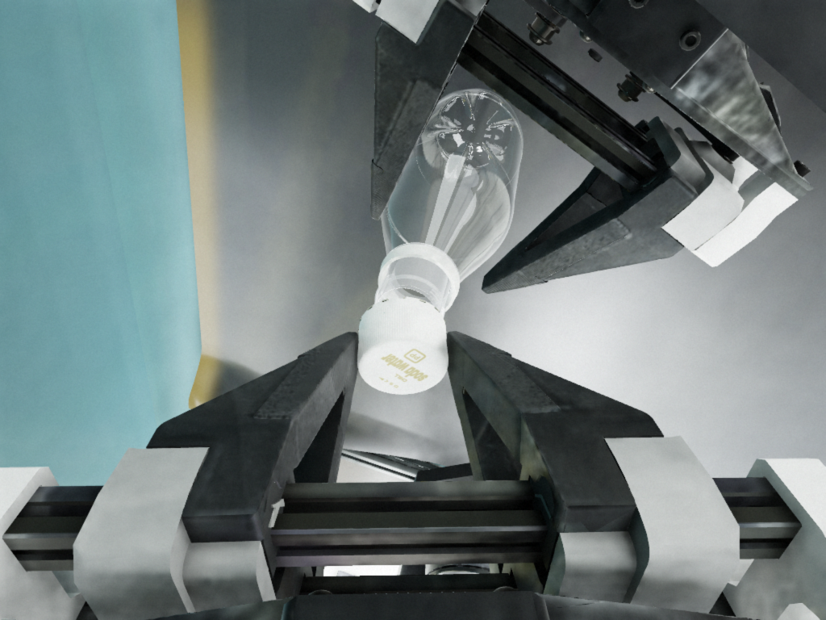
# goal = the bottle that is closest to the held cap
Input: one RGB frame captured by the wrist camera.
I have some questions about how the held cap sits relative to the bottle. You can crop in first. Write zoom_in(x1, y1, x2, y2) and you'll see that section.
zoom_in(330, 270, 450, 390)
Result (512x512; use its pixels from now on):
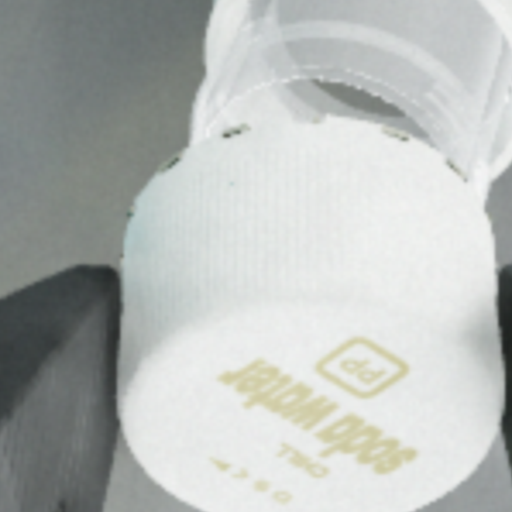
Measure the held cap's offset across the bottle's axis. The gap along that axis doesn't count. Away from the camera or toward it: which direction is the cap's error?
Away from the camera.
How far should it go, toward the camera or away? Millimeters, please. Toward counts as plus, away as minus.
+2 mm
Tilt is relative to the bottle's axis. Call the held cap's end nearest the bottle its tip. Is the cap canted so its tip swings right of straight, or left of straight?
Left
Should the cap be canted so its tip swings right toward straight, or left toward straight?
Right
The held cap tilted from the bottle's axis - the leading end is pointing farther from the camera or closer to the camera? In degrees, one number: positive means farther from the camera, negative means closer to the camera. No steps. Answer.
-2
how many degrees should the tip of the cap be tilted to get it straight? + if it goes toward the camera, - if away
-2°
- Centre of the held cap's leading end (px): [309, 248]
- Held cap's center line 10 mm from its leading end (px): [310, 340]
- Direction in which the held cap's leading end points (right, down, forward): [-0.03, -0.70, 0.71]
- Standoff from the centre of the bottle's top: 6 mm
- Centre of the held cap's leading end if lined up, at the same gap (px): [309, 232]
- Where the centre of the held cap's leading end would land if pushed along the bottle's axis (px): [326, 201]
